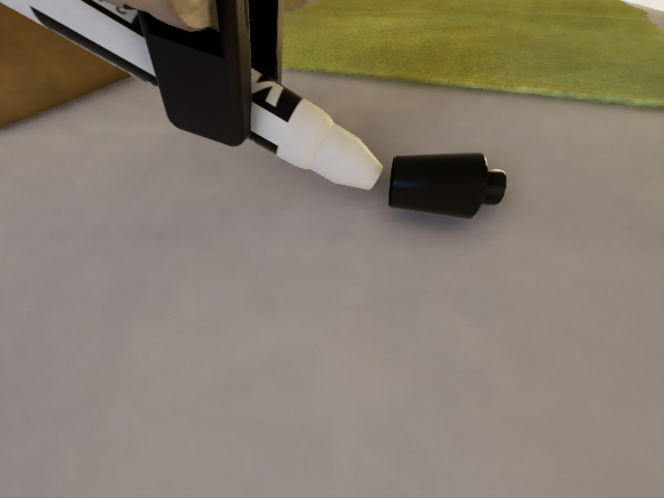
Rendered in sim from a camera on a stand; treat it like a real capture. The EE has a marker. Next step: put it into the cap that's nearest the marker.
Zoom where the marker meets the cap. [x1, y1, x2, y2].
[210, 80, 410, 280]
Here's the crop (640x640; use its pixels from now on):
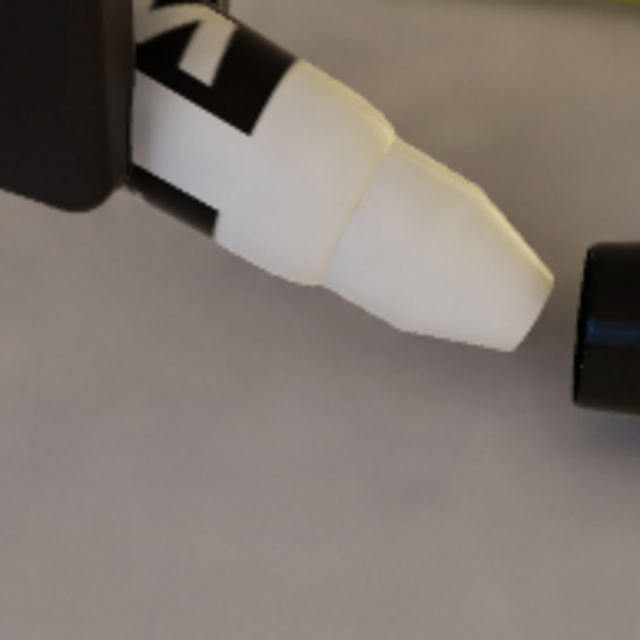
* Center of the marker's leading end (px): [530, 314]
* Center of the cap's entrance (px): [584, 327]
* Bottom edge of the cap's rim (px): [576, 405]
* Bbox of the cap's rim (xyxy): [575, 246, 595, 405]
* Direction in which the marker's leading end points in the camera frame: [0.87, 0.46, 0.16]
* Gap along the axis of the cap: 5.1 mm
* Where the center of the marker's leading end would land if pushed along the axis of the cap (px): [585, 317]
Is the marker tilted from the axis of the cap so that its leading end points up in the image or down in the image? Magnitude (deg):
26.0° down
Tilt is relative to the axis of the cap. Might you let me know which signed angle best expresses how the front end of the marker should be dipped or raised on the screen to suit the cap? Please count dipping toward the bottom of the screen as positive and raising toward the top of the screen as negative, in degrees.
-26.0°
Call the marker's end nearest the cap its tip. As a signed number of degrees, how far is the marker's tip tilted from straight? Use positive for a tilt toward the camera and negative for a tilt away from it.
-10.7°
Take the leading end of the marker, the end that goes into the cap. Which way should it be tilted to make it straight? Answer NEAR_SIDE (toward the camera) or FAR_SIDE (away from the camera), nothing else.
NEAR_SIDE
